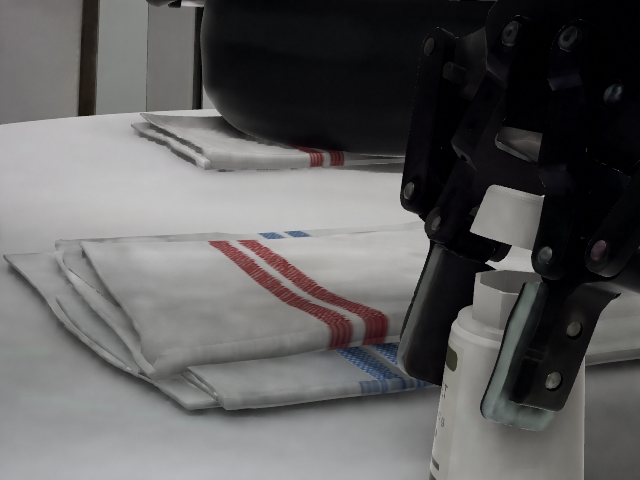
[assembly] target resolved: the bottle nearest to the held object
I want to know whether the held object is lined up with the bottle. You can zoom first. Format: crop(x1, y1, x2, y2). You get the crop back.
crop(420, 120, 640, 340)
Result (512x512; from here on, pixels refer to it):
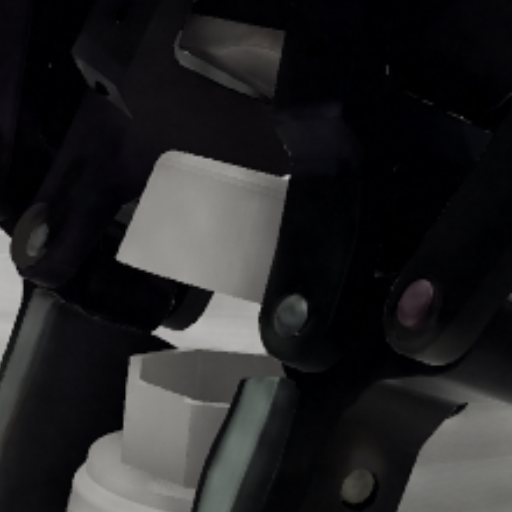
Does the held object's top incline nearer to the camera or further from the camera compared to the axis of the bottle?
further
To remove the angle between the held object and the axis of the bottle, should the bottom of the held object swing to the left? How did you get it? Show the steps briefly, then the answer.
Bottom at (253, 295)
10 mm back along its center line: (275, 214)
If it were straight, that would be at (261, 213)
The difference has a component of 14.6 px to the right
At about 8.51 px/mm, that's 14.6 / 8.51 = 1.7 mm
Its top leans asin(1.7 / 10) = 10° that way, so its bottom points to the left
=> no
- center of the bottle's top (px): (238, 377)
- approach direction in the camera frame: [-0.05, 0.97, 0.25]
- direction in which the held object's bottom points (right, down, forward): [-0.25, 0.96, 0.08]
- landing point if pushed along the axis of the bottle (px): (245, 375)
